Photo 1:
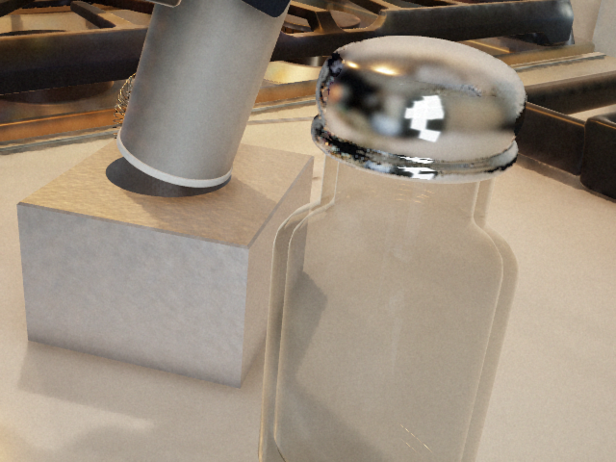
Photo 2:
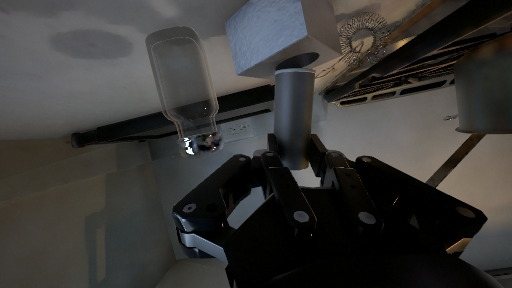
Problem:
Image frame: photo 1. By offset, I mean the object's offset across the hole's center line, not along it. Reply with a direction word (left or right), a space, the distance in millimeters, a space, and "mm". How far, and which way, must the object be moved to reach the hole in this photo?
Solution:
left 1.5 mm

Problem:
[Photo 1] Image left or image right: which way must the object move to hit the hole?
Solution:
Image left

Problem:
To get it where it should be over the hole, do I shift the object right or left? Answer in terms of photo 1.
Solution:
left

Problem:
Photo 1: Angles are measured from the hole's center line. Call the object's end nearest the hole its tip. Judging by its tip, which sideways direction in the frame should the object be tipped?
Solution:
Right

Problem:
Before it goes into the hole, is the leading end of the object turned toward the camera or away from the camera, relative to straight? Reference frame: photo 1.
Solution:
away

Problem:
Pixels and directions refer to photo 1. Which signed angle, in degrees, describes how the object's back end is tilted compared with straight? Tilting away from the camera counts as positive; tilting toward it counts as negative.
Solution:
-8°

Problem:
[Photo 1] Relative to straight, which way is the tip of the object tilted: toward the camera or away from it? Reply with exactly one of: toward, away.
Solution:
away

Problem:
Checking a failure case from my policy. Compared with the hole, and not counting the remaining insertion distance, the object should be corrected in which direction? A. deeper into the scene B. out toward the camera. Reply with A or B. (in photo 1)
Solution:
A

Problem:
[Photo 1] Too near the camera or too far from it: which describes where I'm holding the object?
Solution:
Too near the camera.

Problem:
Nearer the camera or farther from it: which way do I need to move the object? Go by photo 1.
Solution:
Farther from it.
